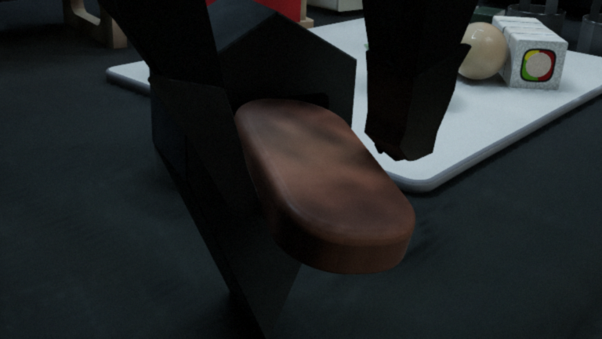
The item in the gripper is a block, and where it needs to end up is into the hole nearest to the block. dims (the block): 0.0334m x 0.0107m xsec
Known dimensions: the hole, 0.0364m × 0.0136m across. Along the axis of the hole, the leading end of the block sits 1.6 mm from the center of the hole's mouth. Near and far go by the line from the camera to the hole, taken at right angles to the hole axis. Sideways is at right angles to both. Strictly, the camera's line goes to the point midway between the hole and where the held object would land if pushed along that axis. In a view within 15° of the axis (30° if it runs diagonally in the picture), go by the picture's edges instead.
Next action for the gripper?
Tilt the block's back end 11° up in the image, pivoting on its leading end. Twist it 7° counterclockwise, as seen from its back end. Move the block 1.9 mm down in the image and 2.0 mm away from the camera. Then guide it straight in.
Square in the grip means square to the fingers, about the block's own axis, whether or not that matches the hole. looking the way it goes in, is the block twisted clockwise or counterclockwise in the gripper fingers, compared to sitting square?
clockwise
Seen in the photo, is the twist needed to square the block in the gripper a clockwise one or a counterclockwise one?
It's a counterclockwise twist.
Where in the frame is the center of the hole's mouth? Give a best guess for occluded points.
[274, 119]
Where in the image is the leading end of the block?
[276, 113]
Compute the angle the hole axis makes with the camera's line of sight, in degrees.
32°
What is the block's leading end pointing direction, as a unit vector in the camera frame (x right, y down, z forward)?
[-0.32, -0.52, 0.79]
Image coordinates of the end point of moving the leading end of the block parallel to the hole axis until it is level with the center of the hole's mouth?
[273, 111]
